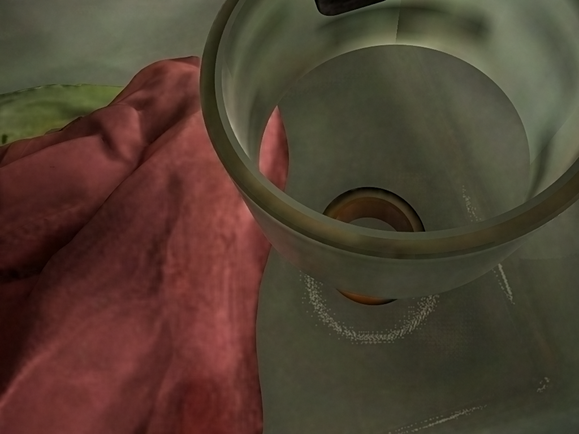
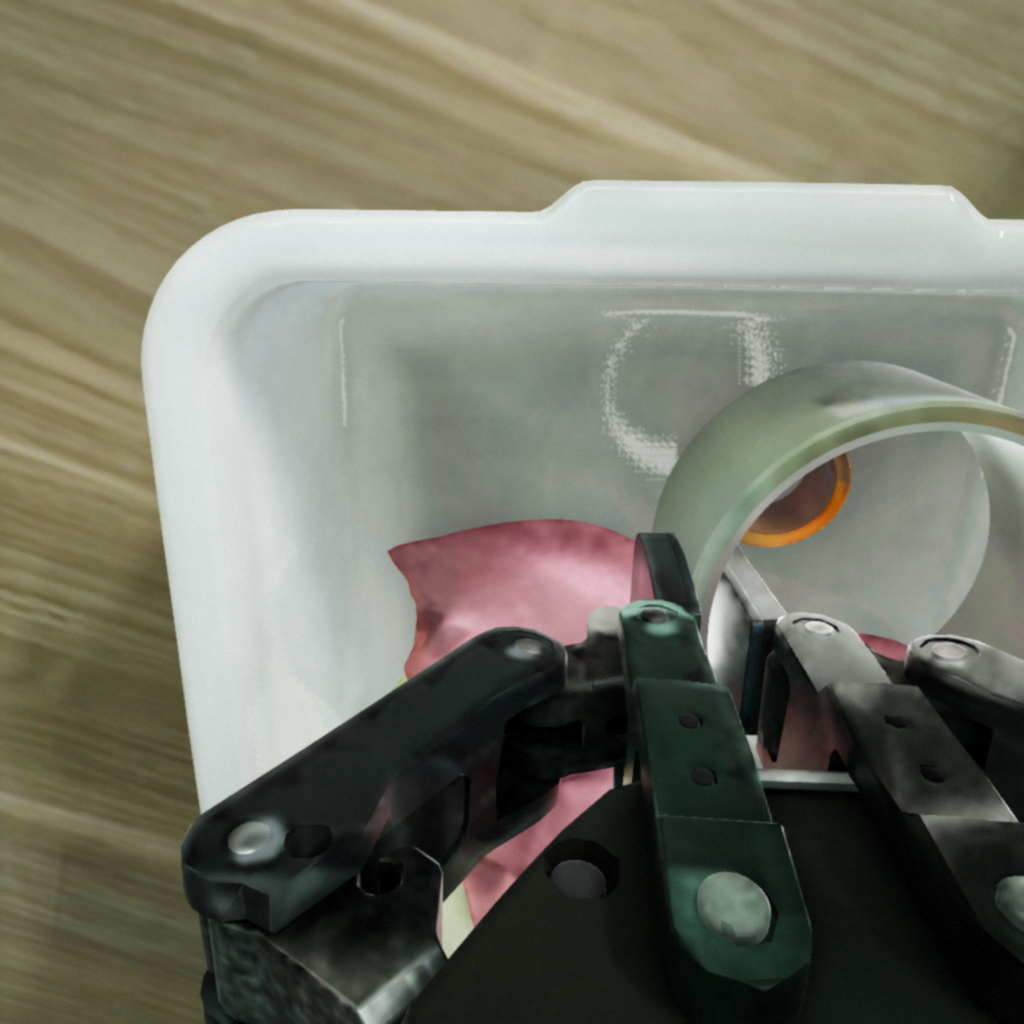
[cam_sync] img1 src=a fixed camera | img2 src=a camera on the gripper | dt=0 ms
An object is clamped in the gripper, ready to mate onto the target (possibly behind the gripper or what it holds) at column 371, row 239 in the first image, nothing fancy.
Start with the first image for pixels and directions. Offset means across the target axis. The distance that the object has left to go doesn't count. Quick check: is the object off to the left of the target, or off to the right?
It's off to the right.

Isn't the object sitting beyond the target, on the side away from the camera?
Yes

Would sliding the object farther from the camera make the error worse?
Yes

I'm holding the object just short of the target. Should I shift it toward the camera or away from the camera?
I should shift it toward the camera.
